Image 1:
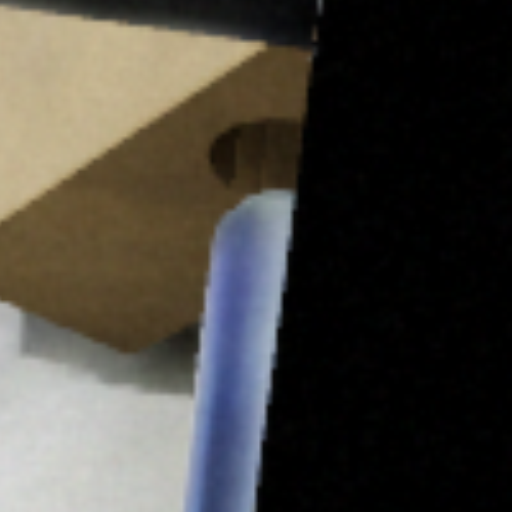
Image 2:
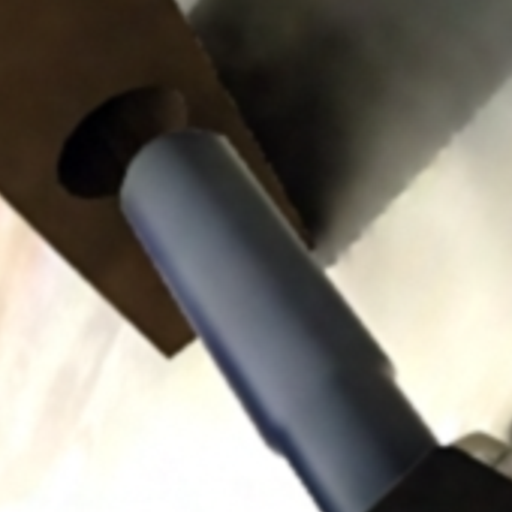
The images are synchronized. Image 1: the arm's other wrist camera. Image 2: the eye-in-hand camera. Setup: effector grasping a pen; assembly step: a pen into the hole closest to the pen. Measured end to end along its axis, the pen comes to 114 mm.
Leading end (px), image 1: (288, 223)
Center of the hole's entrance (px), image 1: (295, 167)
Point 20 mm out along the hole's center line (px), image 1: (269, 374)
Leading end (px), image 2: (168, 165)
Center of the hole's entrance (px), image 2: (123, 143)
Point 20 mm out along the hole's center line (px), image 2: (222, 278)
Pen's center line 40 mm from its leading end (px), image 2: (364, 454)
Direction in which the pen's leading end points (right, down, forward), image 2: [-0.54, -0.67, 0.50]
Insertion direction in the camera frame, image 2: [-0.60, -0.69, 0.40]
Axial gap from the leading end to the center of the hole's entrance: 0.32 cm
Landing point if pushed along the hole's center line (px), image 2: (153, 145)
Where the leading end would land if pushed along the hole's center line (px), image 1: (292, 192)

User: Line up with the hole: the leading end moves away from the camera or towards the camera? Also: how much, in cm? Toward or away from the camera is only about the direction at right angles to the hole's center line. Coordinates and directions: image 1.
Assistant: Towards, 0.42 cm

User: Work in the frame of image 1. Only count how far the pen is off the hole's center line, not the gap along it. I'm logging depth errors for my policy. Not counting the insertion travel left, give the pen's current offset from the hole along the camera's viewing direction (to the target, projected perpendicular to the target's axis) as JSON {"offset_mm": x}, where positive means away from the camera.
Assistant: {"offset_mm": 4.2}

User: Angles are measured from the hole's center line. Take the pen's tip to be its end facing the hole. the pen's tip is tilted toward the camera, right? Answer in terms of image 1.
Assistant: no

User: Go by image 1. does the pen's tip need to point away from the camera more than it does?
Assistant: no

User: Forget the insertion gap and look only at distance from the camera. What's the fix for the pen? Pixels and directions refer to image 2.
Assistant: Move it toward the camera.

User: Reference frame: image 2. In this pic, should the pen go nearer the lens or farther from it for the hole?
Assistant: Nearer
